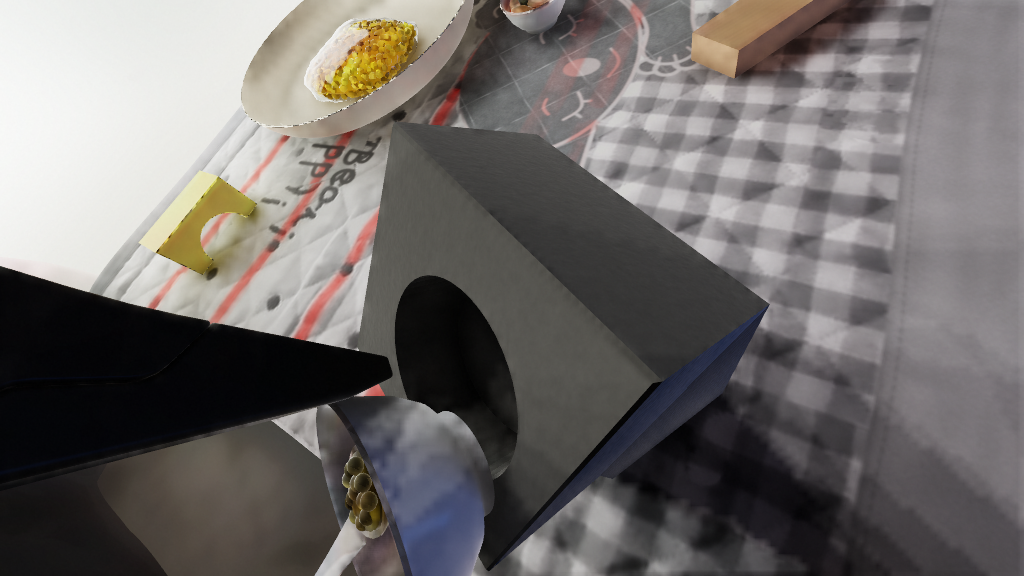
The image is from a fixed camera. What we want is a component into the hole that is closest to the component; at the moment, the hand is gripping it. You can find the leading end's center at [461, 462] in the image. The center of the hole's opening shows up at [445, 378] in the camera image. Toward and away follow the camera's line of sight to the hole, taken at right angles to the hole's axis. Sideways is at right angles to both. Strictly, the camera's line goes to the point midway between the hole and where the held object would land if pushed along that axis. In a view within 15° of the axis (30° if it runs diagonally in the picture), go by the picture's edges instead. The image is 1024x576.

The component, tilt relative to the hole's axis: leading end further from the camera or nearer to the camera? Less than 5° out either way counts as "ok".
ok
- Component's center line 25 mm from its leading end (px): [327, 539]
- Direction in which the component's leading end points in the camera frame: [0.76, -0.21, 0.61]
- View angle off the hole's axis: 62°
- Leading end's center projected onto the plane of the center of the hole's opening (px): [468, 458]
